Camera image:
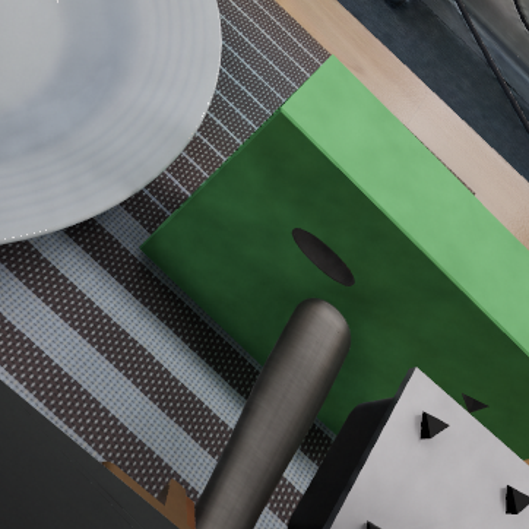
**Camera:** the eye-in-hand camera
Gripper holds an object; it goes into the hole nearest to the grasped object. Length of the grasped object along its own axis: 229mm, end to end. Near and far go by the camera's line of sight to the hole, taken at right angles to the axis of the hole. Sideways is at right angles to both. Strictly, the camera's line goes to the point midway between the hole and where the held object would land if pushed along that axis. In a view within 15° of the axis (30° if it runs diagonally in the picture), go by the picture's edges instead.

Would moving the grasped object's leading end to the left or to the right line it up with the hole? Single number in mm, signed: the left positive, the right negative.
11

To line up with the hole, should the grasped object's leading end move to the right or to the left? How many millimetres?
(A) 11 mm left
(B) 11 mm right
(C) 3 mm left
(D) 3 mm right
A

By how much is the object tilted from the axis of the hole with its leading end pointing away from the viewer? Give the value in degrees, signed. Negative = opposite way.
2

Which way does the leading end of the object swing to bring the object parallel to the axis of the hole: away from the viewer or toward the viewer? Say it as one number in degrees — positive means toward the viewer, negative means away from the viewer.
2

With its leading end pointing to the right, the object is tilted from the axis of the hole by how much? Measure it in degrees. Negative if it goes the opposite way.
-3

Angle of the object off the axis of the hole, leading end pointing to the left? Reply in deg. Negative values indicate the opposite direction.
3

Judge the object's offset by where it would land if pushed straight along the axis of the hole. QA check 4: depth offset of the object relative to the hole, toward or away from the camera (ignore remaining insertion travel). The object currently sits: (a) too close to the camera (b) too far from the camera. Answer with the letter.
b

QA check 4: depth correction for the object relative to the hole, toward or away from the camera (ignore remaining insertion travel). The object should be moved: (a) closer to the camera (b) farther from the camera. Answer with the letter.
a
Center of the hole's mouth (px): (323, 257)
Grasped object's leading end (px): (333, 308)
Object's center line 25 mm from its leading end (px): (297, 375)
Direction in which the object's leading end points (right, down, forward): [0.39, -0.51, 0.77]
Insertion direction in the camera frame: [0.44, -0.51, 0.74]
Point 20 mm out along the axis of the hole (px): (291, 303)
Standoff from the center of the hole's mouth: 11 mm
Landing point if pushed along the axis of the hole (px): (349, 283)
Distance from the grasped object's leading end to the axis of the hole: 11 mm
